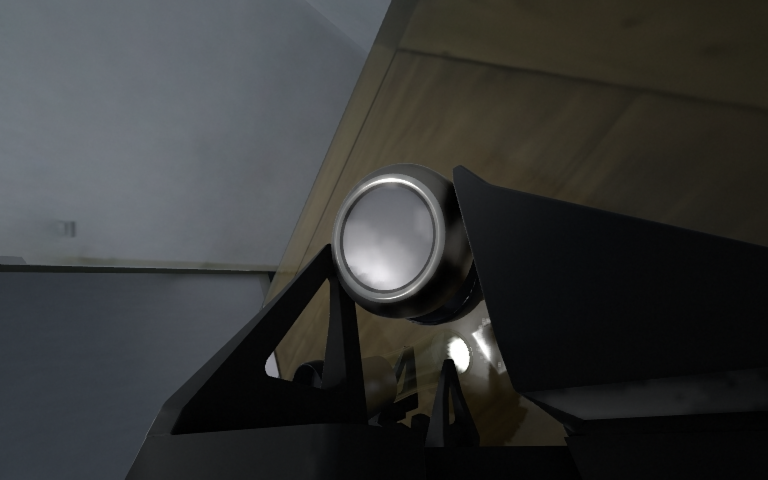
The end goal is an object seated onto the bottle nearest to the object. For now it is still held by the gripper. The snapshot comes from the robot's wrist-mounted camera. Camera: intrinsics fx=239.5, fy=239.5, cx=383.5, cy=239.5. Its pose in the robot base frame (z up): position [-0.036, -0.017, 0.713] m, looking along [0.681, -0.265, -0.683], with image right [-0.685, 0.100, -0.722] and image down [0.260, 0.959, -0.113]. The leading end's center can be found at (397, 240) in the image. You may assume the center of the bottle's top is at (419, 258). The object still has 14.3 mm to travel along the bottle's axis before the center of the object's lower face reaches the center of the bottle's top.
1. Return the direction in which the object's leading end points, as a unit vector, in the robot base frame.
[0.25, -0.06, -0.97]
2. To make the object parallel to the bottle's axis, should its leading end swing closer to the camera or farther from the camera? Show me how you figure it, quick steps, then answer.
Leading end at (397, 240)
10 mm back along its center line: (385, 237)
If it were straight, that would be at (380, 237)
The difference has a component of 4.3 px closer to the camera
At about 1.71 px/mm, that's 4.3 / 1.71 = 2.5 mm
Its rear end leans asin(2.5 / 10) = 14° that way, so its leading end points farther from the camera
So: closer
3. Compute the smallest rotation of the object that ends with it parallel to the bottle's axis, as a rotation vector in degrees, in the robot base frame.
[3, 14, 0]
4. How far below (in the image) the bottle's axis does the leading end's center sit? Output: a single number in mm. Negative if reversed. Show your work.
Leading end at (397, 240), bottle at (419, 258)
Gap along the axis ≈ 14.3 mm
Pushed straight on, it lands at (418, 243)
Its miss has a component of 14.7 px up in the image
Scale that way ≈ 2.14 px/mm
Offset = 14.7 / 2.14 = 6.9 mm
So: -6.9
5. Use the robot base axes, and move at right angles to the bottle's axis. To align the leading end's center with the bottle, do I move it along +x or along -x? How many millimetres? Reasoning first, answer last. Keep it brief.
Move down in the image ≈ 6.9 mm, along [0.33, 0.94, 0.00]
Move farther from the camera ≈ -1.6 mm, along [0.94, -0.33, 0.00]
x: 6.9 × 0.33 + -1.6 × 0.94 = 0.8 mm
So: +x, 0.8 mm
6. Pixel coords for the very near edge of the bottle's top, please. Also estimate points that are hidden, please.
(482, 268)
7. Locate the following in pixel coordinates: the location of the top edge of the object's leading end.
(408, 167)
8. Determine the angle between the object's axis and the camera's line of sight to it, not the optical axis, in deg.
29°
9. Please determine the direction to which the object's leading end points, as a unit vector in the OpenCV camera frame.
[0.52, 0.12, 0.84]
